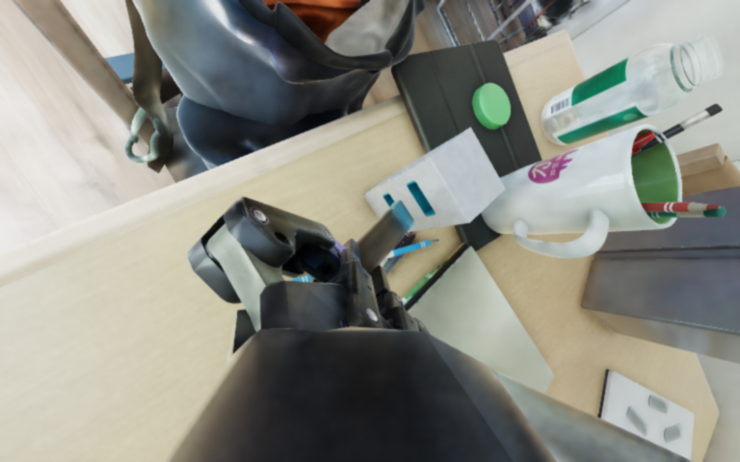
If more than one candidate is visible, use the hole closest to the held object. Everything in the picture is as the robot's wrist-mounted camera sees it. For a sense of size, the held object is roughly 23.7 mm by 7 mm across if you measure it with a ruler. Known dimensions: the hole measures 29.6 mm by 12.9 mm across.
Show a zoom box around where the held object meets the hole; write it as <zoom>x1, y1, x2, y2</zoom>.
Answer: <zoom>350, 150, 480, 280</zoom>
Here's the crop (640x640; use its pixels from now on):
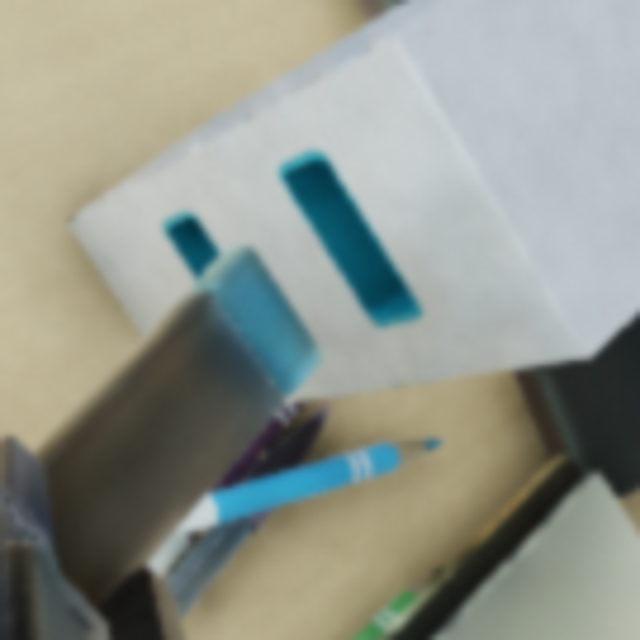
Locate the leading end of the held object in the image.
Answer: (278, 300)
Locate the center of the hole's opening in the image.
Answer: (349, 241)
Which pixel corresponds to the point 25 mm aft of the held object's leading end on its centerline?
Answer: (182, 407)
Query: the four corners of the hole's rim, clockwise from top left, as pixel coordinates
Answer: (280, 174), (322, 154), (420, 309), (373, 321)
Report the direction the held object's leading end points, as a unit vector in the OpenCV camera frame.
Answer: [0.64, -0.68, 0.37]
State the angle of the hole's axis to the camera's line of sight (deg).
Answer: 55.8
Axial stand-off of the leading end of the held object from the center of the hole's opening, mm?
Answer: 16.9 mm
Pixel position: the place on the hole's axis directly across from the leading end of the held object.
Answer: (278, 297)
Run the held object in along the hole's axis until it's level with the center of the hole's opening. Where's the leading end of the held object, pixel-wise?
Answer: (349, 244)
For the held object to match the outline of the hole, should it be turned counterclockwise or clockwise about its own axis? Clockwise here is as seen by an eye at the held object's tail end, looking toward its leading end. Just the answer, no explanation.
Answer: Counterclockwise
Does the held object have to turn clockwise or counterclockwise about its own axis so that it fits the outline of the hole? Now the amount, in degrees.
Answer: 11.0 degrees counterclockwise
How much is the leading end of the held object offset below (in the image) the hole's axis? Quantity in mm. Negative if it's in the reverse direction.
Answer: 0.4
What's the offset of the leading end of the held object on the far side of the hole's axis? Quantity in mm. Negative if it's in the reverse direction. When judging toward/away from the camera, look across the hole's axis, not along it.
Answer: 0.5
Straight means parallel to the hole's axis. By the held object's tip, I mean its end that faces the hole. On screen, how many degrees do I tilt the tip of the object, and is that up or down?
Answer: 8.0°, down
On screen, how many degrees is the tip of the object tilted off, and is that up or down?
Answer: 8.0°, up
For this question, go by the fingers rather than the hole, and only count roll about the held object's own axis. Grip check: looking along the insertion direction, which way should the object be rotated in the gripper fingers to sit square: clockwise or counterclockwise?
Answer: Counterclockwise
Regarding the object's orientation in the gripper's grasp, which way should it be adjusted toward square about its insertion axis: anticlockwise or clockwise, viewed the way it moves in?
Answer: Anticlockwise
